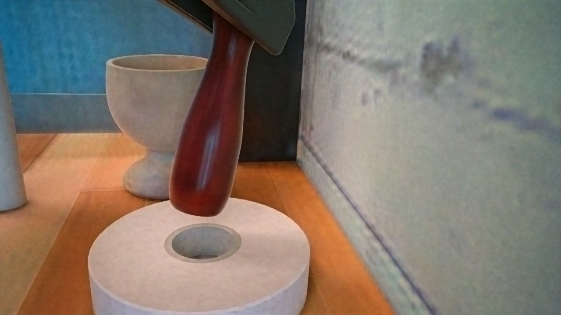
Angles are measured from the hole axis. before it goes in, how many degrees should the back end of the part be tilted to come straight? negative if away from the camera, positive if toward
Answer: +9°

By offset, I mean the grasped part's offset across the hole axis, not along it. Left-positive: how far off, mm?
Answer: 2.1 mm

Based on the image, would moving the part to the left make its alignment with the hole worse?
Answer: Yes

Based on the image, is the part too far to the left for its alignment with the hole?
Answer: Yes

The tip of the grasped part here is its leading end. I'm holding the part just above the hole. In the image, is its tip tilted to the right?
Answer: No
